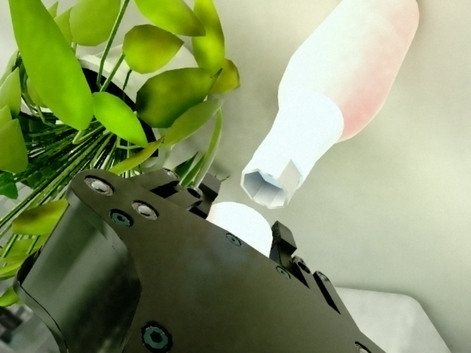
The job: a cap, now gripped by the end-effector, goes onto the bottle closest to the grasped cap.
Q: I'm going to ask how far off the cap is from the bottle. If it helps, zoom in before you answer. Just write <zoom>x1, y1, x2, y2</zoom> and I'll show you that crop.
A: <zoom>180, 150, 330, 300</zoom>
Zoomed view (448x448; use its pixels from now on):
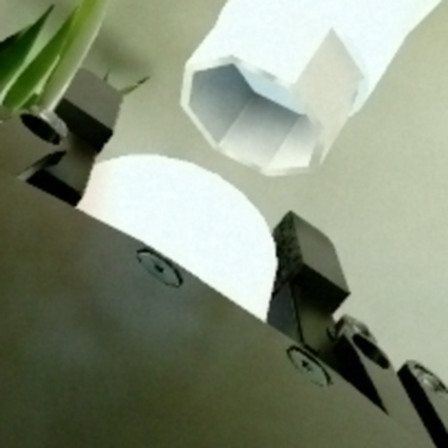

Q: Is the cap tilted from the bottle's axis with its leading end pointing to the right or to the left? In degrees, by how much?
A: left, 9°

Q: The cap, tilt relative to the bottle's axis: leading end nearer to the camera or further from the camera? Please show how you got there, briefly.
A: If it were straight, the cap would be seen about 64° from end-on
It's seen about 44° from end-on
Its rear end leans 64 - 44 = 20° nearer to the camera, so its leading end points further from the camera
Answer: further

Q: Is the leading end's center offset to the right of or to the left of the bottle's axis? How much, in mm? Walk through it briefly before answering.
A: Leading end at [162, 248], bottle at [251, 119]
Gap along the axis ≈ 25.3 mm
Pushed straight on, it lands at [250, 118]
Its miss has a component of 0.9 px to the left
Scale that way ≈ 6.89 px/mm
Offset = 0.9 / 6.89 = 0.1 mm
Answer: left, 0.1 mm

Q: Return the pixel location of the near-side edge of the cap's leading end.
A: [206, 169]
